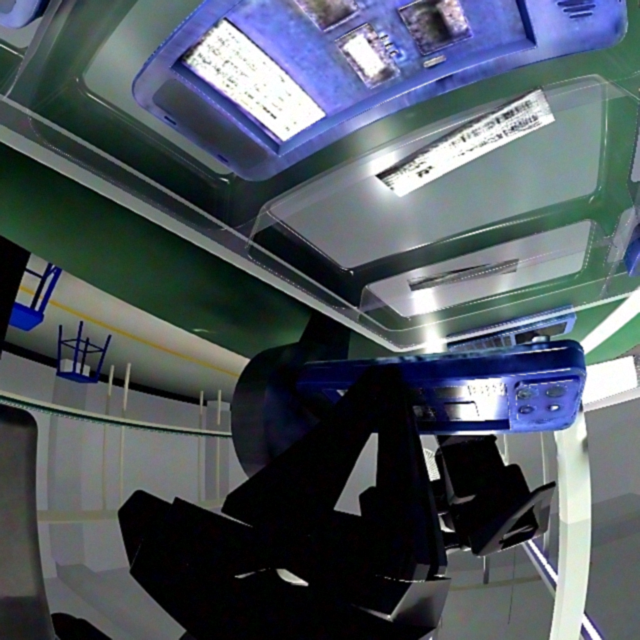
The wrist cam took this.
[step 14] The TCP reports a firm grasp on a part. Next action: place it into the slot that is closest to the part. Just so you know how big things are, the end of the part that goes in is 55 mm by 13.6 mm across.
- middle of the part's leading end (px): (319, 399)
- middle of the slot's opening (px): (320, 420)
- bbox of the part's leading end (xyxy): [291, 365, 342, 429]
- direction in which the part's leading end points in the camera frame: [-0.82, 0.12, 0.57]
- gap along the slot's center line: 2.3 mm
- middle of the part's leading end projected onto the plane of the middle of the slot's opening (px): (316, 400)
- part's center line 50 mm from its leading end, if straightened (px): (407, 388)
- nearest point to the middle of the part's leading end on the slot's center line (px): (324, 420)
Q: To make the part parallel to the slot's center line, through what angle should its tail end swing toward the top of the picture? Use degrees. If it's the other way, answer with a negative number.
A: 6
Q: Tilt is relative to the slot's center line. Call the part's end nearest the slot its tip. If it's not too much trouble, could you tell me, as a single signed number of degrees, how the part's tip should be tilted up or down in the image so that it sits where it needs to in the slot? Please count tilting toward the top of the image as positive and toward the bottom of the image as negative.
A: -6°
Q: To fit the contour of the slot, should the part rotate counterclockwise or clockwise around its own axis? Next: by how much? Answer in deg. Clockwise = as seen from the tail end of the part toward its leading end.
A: clockwise, 2°
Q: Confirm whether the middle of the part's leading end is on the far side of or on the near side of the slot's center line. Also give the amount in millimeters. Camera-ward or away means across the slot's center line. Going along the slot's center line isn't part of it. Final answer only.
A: near side, 2.3 mm
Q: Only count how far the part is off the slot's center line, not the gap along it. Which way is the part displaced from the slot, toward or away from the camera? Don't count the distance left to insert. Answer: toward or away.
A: toward
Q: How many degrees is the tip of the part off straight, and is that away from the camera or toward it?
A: 2°, away from the camera
